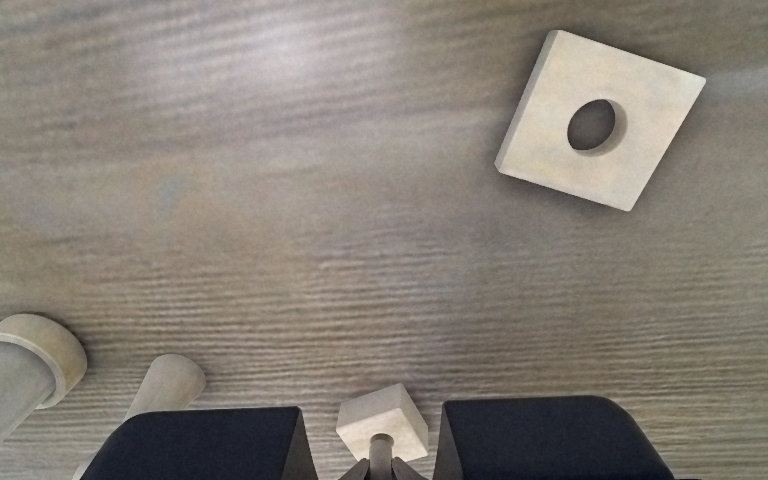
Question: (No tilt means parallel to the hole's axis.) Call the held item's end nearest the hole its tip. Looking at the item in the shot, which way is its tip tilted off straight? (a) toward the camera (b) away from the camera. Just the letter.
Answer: b

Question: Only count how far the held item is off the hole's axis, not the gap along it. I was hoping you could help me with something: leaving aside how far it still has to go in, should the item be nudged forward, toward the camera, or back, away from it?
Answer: back

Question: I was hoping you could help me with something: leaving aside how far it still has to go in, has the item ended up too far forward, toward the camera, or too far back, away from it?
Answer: forward

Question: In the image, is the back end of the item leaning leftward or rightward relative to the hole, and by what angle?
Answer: Rightward, 2°

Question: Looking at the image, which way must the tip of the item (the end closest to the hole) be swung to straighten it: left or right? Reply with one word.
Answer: right

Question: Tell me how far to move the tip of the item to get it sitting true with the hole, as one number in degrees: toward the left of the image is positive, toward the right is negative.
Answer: -2°
